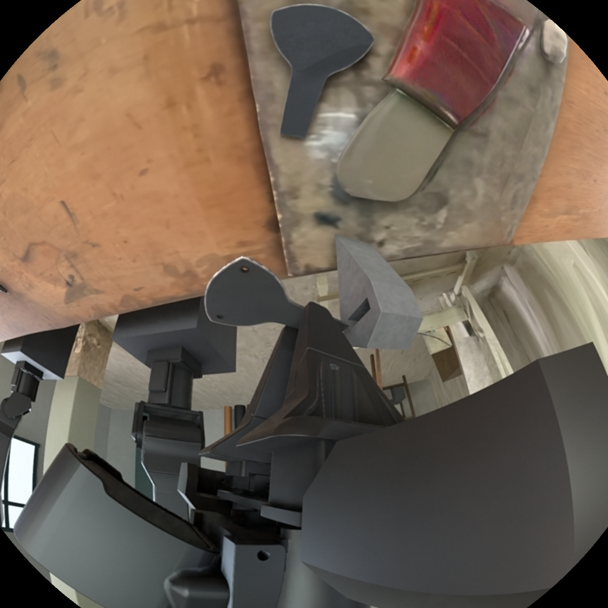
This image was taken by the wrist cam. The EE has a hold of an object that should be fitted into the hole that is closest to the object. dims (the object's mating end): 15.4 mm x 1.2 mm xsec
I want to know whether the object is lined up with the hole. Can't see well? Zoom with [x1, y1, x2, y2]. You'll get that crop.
[250, 260, 420, 430]
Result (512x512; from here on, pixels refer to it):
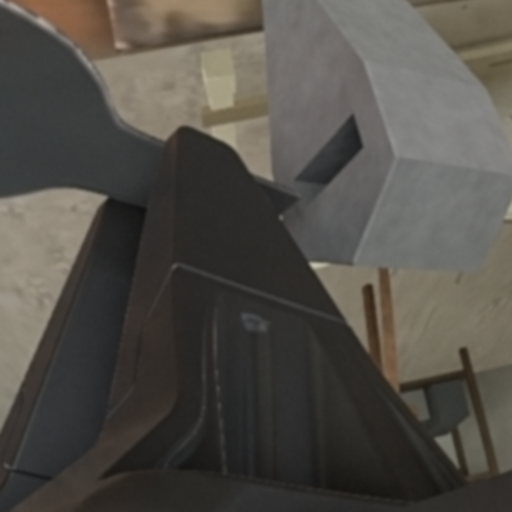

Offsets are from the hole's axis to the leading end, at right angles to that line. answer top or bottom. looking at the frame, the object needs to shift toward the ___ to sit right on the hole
top

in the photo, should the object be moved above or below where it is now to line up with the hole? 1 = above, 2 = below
1

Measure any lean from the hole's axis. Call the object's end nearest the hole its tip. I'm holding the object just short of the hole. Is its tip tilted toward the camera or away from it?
Away from the camera.

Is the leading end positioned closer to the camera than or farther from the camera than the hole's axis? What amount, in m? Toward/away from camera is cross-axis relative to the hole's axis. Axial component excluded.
farther, 0.0061 m

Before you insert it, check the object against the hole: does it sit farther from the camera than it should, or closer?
Farther
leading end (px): (277, 215)
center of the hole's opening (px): (326, 165)
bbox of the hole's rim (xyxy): [292, 112, 363, 213]
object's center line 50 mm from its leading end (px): (14, 131)
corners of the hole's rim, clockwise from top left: (353, 112), (363, 147), (300, 213), (292, 180)
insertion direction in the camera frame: [0.92, 0.14, 0.36]
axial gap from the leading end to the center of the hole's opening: 0.0050 m
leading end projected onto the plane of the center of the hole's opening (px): (301, 217)
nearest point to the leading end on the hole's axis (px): (302, 161)
